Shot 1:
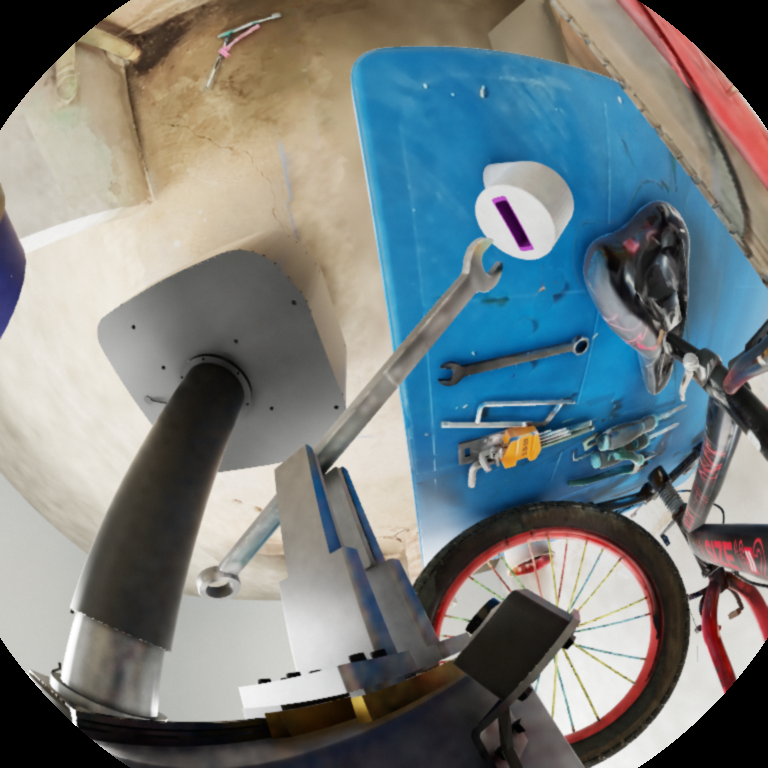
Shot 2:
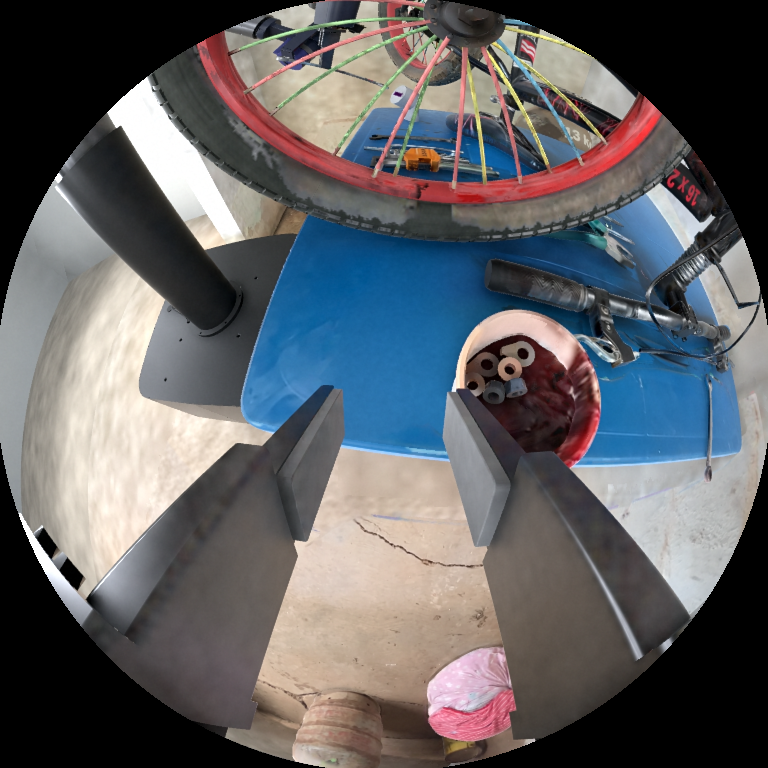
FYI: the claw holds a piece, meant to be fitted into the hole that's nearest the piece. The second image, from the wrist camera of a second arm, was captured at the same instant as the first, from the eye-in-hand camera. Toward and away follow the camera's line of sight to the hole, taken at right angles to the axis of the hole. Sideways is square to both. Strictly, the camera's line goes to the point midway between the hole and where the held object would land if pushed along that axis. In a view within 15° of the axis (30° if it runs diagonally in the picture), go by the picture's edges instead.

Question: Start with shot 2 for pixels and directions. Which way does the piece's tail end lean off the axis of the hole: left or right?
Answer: left
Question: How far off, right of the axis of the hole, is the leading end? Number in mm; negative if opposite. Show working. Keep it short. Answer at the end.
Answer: Leading end at (387, 87), hole at (397, 94)
Gap along the axis ≈ 29.7 mm
Pushed straight in, it lands at (398, 92)
Its miss has a component of 1.5 px right
Scale that way ≈ 0.41 px/mm
Offset = 1.5 / 0.41 = 3.7 mm
Answer: 3.7
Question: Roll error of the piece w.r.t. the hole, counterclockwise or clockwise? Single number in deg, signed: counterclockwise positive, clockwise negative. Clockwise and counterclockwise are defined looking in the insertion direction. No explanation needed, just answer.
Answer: -12
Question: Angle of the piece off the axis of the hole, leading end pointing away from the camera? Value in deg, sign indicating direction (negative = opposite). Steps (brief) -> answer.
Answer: If it were straight, the piece would be seen about 66° from end-on
It's seen about 65° from end-on
Its tail end leans 66 - 65 = 1° toward the camera, so its leading end points away from the camera
Answer: 1
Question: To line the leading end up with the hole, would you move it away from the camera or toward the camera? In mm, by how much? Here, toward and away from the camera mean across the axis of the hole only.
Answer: 0.4 mm toward
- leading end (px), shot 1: (495, 251)
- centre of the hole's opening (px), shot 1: (513, 224)
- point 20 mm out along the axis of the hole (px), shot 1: (498, 242)
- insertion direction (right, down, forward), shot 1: [0.62, -0.76, 0.18]
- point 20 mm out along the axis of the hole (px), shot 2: (390, 90)
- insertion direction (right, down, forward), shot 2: [0.80, -0.16, 0.58]
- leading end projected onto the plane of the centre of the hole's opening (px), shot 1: (518, 223)
